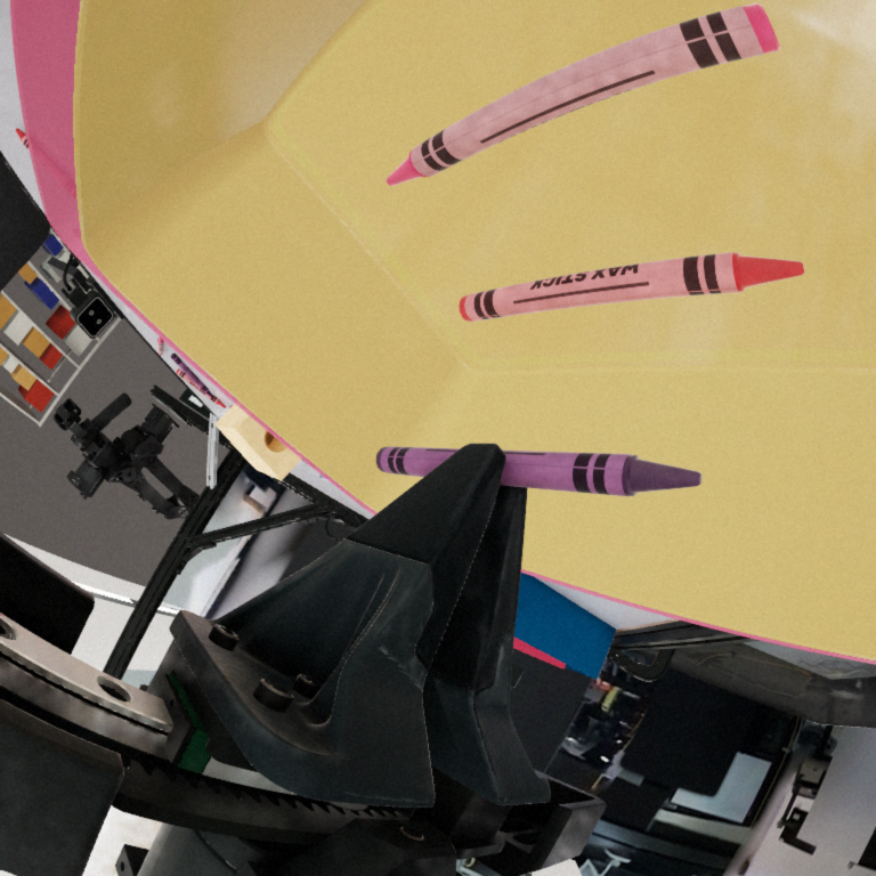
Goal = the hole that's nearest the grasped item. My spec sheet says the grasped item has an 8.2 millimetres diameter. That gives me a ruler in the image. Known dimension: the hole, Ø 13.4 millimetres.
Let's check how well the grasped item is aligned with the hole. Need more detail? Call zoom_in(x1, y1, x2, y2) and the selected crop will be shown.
zoom_in(200, 310, 470, 580)
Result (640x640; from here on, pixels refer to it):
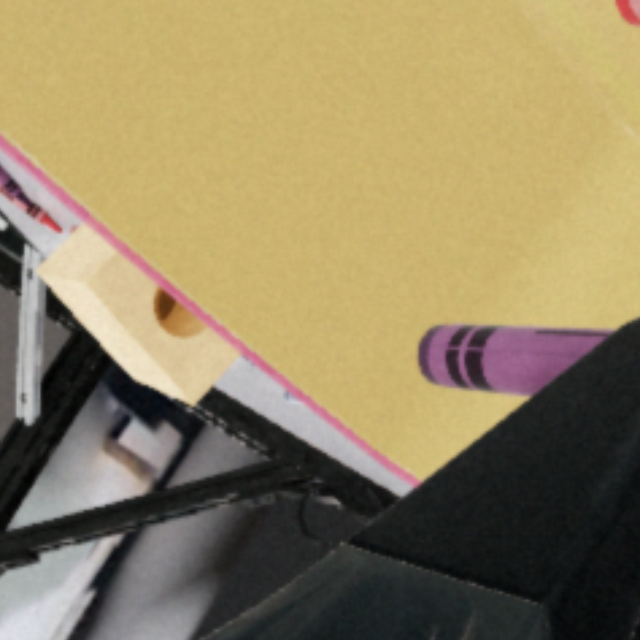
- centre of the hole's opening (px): [185, 303]
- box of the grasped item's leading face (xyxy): [415, 324, 464, 385]
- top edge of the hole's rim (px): [193, 269]
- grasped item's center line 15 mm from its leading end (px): [514, 360]
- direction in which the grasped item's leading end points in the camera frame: [-0.68, -0.01, 0.73]
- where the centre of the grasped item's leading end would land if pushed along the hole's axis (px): [195, 301]

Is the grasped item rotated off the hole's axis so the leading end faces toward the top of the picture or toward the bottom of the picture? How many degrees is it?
5 deg down

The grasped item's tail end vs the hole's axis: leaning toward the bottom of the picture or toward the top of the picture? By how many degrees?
5 deg up

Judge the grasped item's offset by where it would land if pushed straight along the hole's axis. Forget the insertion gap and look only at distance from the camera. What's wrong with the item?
Too far from the camera.

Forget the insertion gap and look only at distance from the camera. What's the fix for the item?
Move it toward the camera.
